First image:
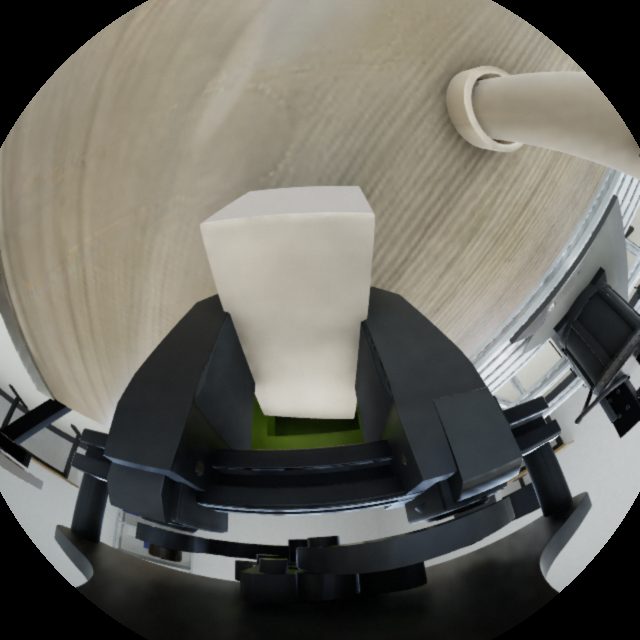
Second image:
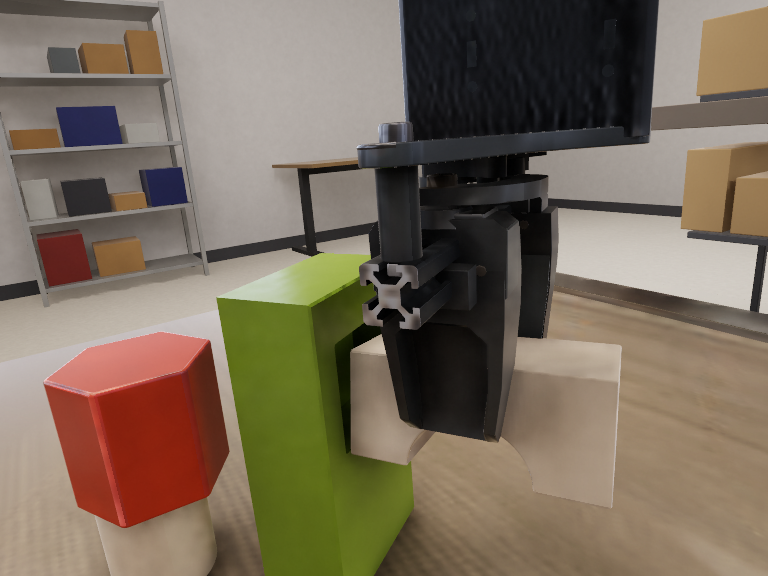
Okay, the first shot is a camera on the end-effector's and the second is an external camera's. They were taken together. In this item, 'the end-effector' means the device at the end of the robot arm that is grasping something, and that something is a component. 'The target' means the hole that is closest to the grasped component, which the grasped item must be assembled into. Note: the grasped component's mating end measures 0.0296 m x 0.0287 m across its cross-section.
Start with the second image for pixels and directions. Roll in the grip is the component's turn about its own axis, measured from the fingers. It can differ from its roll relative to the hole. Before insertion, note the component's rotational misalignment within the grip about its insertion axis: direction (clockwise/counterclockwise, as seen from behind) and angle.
Clockwise, 7°
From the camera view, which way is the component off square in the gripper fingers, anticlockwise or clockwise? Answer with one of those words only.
clockwise
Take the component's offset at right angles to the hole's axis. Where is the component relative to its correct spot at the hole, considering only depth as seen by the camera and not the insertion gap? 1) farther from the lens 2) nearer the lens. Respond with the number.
1
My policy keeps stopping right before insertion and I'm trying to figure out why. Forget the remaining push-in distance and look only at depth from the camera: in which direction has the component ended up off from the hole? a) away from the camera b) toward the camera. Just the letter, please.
a
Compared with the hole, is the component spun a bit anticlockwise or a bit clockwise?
clockwise
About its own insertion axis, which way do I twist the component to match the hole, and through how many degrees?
Counterclockwise, through 8 degrees.
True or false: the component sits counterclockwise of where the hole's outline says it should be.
False.
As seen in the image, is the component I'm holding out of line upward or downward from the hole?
downward
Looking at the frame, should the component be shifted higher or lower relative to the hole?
Higher
